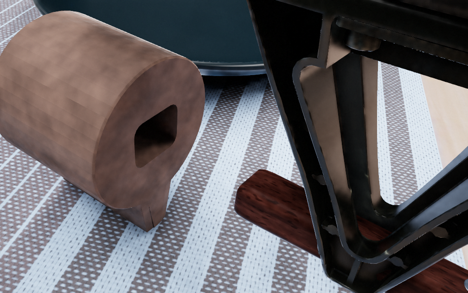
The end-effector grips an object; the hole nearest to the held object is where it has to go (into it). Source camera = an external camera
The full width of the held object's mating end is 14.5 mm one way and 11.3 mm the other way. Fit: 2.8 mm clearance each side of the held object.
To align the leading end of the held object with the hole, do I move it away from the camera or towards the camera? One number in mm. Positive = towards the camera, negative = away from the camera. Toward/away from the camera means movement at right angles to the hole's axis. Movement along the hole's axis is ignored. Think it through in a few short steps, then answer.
Leading end at [245, 188], hole at [157, 136]
Gap along the axis ≈ 33.3 mm
Pushed straight in, it lands at [158, 142]
Its miss has a component of 4.3 px away from the camera
Scale that way ≈ 1.64 px/mm
Offset = 4.3 / 1.64 = 2.6 mm
Final answer: 2.6

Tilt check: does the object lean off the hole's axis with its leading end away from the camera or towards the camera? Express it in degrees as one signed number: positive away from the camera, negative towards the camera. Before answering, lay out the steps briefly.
If it were straight, the object would be seen about 72° from end-on
It's seen about 70° from end-on
Its rear end leans 72 - 70 = 2° towards the camera, so its leading end points away from the camera
Final answer: 2

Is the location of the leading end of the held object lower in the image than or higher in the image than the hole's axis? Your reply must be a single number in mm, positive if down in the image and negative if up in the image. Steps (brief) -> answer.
Leading end at [245, 188], hole at [157, 136]
Gap along the axis ≈ 33.3 mm
Pushed straight in, it lands at [158, 142]
Its miss has a component of 4.6 px down in the image
Scale that way ≈ 3.15 px/mm
Offset = 4.6 / 3.15 = 1.5 mm
Final answer: 1.5

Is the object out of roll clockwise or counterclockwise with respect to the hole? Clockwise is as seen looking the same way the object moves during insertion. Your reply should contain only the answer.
clockwise

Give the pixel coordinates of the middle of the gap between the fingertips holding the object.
[359, 265]

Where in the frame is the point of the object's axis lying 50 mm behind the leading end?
[414, 276]

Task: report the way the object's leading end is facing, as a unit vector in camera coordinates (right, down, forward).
[-0.83, -0.40, 0.40]
